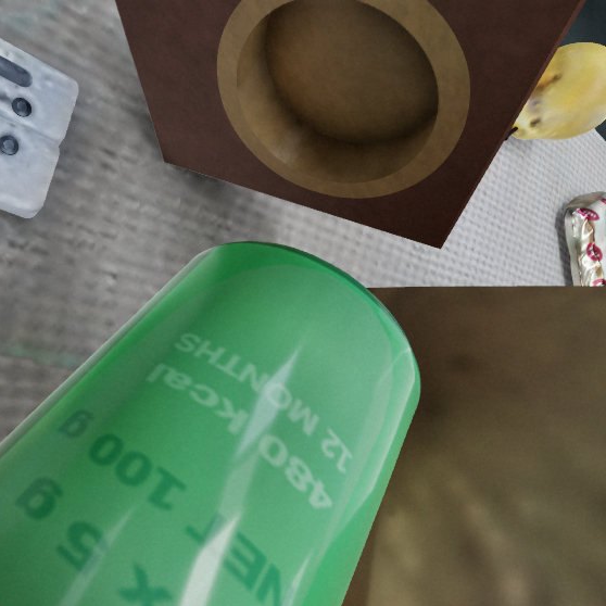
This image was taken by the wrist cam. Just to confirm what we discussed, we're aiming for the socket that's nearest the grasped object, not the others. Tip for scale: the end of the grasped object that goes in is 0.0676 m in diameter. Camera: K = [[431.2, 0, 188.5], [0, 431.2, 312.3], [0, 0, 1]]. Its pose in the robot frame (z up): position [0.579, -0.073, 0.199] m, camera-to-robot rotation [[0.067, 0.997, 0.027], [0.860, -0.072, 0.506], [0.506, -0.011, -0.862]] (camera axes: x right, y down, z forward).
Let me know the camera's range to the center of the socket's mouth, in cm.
16.8 cm

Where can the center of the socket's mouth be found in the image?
(326, 106)

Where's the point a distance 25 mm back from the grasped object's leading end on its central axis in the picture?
(238, 414)

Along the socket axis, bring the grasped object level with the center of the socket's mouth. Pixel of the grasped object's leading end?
(395, 133)

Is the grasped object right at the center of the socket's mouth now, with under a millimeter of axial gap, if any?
No

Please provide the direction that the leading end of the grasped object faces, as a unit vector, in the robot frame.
[-0.56, 0.81, -0.18]

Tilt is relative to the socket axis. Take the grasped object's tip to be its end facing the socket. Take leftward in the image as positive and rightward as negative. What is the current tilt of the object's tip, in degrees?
-7°

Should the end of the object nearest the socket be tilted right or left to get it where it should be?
left

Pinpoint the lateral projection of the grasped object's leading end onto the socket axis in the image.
(205, 303)

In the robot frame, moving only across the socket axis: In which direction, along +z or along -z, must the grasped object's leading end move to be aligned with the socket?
-z

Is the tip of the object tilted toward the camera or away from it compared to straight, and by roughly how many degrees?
Away from the camera, 17°

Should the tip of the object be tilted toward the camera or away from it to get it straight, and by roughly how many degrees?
Toward the camera, 17°

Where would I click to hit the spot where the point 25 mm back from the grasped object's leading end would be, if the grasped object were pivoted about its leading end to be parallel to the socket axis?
(241, 428)

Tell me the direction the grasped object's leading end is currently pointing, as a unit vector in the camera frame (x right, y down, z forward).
[0.57, -0.61, 0.55]

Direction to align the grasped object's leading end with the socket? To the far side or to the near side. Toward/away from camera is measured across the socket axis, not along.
Far side

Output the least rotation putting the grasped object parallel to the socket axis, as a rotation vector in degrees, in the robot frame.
[7, 8, 15]

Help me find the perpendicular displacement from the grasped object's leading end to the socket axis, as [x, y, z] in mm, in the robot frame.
[-12.6, -14.9, -14.7]

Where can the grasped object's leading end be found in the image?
(285, 345)
